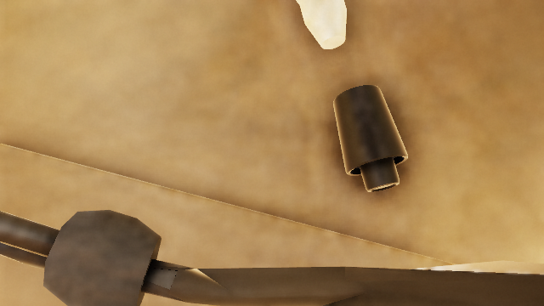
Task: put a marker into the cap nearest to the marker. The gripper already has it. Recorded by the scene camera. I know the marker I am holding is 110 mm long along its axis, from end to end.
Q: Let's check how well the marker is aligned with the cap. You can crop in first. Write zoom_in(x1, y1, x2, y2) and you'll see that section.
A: zoom_in(280, 0, 440, 160)
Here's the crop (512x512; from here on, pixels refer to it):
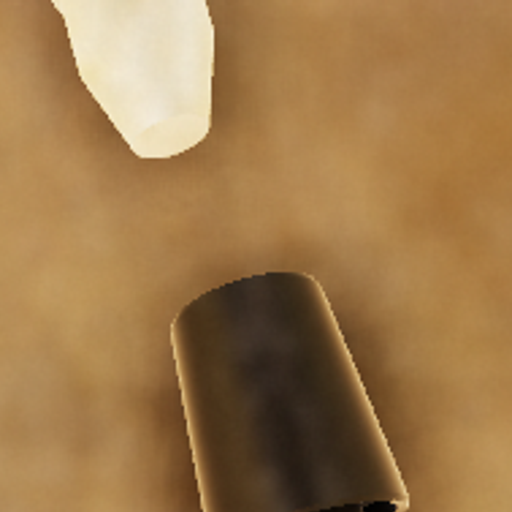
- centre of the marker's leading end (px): [170, 137]
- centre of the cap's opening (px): [244, 309]
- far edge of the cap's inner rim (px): [251, 333]
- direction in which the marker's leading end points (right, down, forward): [0.22, 0.94, -0.27]
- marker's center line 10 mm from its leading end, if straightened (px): [146, 53]
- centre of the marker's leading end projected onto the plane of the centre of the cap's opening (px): [220, 309]
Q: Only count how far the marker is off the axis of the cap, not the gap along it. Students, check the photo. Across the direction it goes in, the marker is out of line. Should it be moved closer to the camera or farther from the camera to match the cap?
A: Farther
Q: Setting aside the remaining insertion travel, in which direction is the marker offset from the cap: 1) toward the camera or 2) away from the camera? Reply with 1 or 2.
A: 1
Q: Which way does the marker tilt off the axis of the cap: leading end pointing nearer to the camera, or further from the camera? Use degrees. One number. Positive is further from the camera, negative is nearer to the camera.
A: 0
